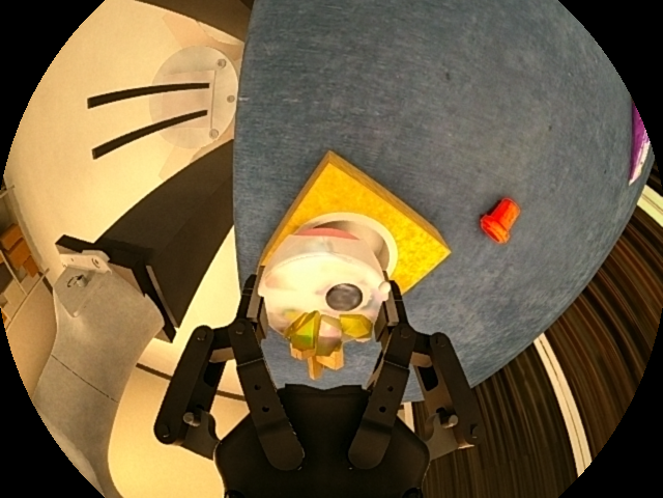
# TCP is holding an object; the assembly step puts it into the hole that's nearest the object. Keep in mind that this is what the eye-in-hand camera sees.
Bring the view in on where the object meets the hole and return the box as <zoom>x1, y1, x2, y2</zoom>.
<zoom>230, 140, 460, 370</zoom>
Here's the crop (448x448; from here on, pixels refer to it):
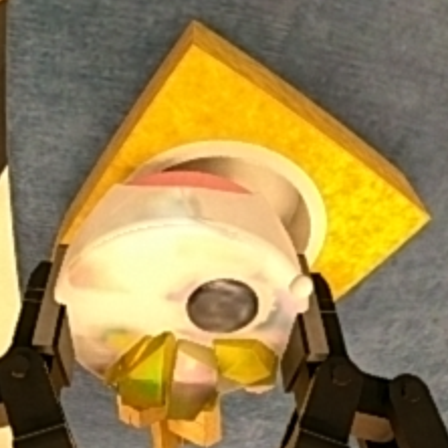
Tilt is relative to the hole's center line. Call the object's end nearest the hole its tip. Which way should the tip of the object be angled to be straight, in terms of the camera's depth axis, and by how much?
Toward the camera, 4°
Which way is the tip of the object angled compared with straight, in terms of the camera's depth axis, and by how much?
Away from the camera, 4°
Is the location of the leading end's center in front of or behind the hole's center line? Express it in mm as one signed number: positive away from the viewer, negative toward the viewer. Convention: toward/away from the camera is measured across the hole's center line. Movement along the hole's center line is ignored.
-12
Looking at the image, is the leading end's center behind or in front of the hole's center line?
In front
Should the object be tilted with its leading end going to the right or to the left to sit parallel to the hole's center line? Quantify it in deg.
1 deg right
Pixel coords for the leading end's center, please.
[180, 262]
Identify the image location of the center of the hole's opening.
[217, 238]
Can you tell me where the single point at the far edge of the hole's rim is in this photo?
[215, 300]
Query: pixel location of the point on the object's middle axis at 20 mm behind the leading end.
[180, 306]
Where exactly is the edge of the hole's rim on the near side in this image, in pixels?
[218, 156]
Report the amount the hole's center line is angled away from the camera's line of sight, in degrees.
41
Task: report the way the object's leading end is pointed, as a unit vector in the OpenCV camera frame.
[-0.03, -0.55, 0.83]
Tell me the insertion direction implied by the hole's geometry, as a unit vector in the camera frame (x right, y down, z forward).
[0.00, -0.61, 0.79]
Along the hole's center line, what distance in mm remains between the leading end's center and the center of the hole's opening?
25 mm
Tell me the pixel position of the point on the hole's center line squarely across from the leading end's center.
[219, 286]
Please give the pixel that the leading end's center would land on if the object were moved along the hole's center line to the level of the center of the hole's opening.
[182, 213]
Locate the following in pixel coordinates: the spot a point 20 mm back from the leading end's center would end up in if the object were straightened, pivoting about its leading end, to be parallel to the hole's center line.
[179, 310]
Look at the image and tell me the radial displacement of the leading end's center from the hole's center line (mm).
17
